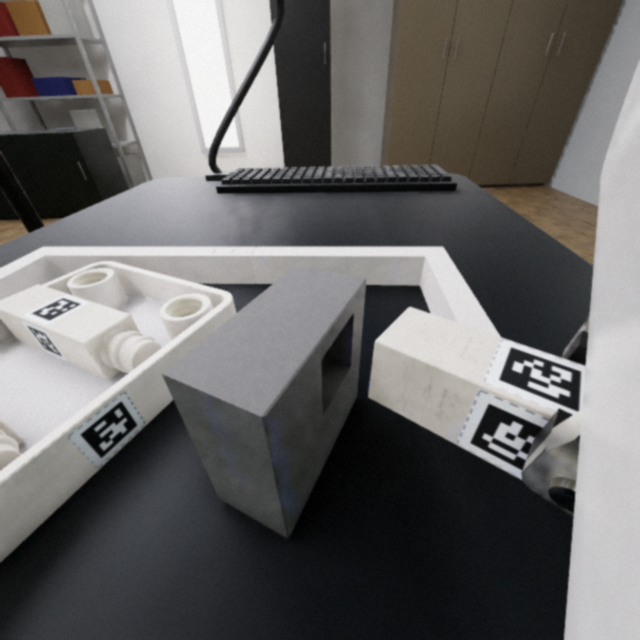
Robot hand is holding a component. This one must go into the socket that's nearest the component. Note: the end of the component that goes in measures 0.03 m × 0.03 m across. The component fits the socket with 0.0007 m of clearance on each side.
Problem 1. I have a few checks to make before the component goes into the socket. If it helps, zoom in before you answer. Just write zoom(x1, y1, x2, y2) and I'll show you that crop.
zoom(260, 250, 550, 540)
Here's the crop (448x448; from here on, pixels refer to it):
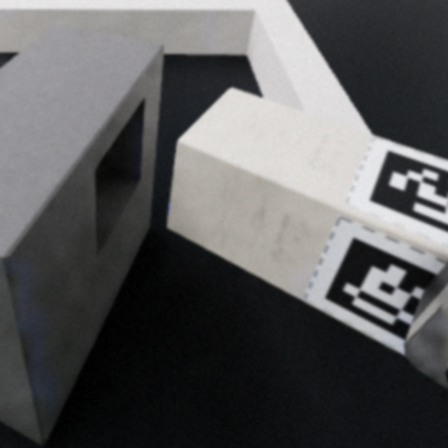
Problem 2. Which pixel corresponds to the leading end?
(197, 156)
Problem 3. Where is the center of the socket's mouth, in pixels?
(121, 175)
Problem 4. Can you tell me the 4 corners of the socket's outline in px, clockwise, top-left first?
(145, 96), (140, 180), (96, 258), (94, 169)
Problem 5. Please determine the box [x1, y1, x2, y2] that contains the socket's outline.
[94, 96, 145, 258]
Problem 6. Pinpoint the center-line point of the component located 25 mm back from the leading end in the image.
(291, 196)
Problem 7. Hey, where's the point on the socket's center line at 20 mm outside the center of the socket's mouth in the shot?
(195, 199)
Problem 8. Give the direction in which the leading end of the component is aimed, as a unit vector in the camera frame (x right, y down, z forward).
[-0.79, -0.34, 0.50]
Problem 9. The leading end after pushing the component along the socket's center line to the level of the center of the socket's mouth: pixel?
(140, 139)
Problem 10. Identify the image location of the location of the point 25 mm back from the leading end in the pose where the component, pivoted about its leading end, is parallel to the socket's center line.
(295, 183)
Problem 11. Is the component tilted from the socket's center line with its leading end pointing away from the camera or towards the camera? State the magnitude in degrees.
8 degrees away
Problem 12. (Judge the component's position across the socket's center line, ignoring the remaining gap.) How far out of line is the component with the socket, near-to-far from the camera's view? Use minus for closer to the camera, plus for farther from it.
+8.8 mm
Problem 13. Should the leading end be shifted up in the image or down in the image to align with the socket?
Down
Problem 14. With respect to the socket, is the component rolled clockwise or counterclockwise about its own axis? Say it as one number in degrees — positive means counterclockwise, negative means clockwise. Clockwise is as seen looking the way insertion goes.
-2
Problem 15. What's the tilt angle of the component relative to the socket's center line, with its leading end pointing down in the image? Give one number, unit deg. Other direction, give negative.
-8
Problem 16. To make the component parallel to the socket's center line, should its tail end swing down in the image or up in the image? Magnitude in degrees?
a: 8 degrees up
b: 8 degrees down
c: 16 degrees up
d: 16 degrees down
a
